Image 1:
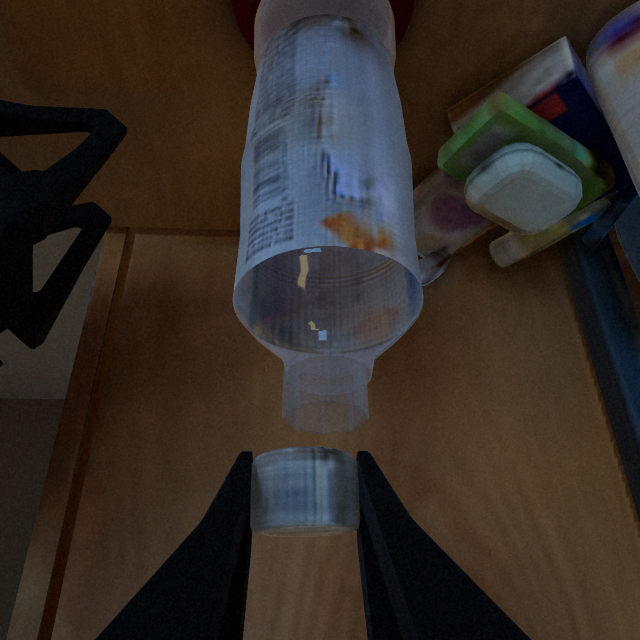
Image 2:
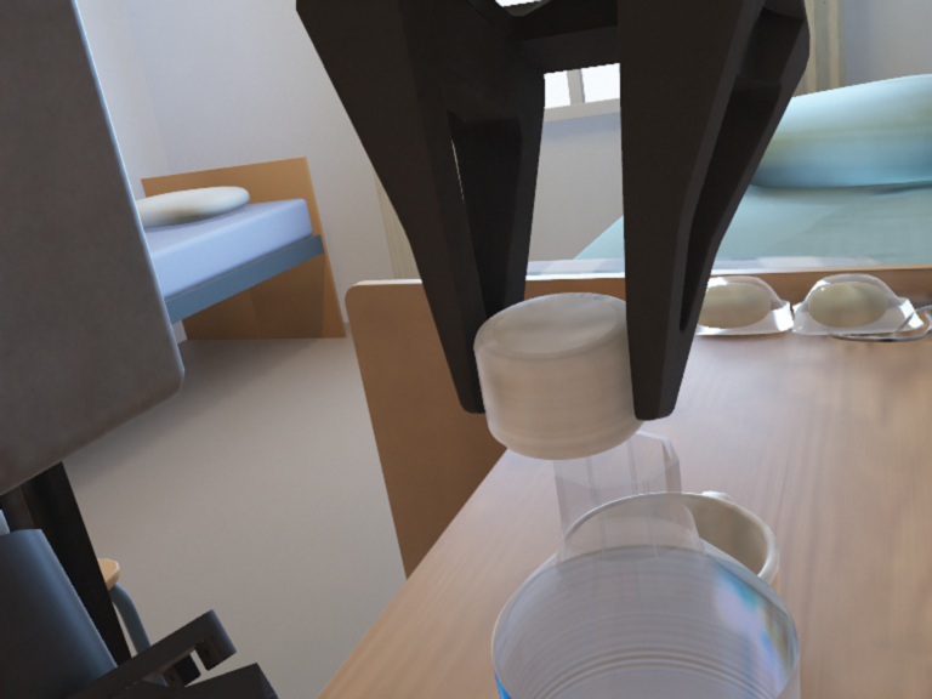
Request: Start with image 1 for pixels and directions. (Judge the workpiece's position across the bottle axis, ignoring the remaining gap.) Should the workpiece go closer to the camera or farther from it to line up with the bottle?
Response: Closer
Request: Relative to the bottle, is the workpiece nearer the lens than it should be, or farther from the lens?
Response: Farther
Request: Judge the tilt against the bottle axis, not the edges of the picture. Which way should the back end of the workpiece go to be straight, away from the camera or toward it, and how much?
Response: Toward the camera, 7 degrees.
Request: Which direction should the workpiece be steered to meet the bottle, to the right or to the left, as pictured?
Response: It should be steered to the right.
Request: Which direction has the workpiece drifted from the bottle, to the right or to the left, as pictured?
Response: It has drifted to the left.
